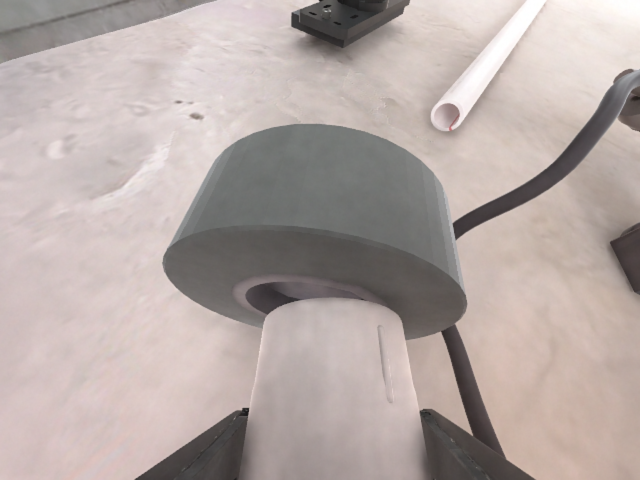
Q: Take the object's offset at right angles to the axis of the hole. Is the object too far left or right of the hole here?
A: right

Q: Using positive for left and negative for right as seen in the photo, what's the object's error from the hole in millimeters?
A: -8 mm

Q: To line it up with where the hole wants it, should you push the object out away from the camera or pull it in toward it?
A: Push out

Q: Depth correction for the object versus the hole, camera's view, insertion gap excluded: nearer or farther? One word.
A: farther

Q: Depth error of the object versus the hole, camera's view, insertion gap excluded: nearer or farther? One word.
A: nearer

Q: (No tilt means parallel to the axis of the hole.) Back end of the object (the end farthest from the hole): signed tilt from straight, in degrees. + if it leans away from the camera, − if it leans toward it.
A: -5°

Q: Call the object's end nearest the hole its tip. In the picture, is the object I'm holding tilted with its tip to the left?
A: Yes
